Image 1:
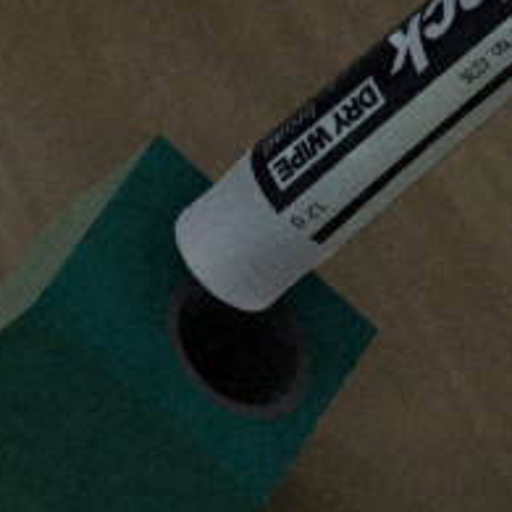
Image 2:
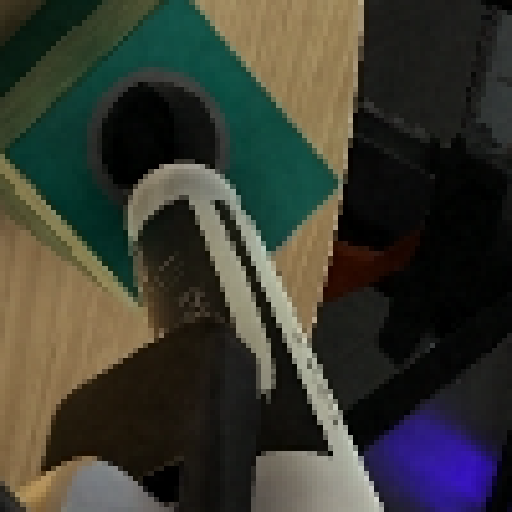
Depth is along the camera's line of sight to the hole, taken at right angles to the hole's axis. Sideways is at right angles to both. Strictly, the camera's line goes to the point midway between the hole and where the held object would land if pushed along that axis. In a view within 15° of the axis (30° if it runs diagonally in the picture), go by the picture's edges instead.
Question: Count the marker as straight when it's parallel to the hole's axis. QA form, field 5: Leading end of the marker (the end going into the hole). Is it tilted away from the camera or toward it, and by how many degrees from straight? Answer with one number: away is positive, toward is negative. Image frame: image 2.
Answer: 9°
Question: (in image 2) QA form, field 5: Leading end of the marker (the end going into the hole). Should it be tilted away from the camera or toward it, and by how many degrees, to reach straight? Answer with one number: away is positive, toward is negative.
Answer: -9°
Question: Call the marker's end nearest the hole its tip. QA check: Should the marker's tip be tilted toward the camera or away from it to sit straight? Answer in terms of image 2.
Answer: The tip should be tilted 9° toward the camera.
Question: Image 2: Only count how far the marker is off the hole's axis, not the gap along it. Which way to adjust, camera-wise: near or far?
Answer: Near.
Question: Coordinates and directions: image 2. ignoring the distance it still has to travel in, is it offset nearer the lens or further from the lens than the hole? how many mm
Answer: further from the lens, 6.2 mm
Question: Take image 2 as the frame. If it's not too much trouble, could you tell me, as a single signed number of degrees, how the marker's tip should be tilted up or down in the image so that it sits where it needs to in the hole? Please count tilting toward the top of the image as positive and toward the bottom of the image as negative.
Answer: -15°
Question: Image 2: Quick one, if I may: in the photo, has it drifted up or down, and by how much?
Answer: Down, 9.6 mm
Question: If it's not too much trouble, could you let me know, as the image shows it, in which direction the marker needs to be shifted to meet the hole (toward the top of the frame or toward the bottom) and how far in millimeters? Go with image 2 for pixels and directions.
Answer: Toward the top of the frame, 9.6 mm
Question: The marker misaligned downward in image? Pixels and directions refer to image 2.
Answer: Yes
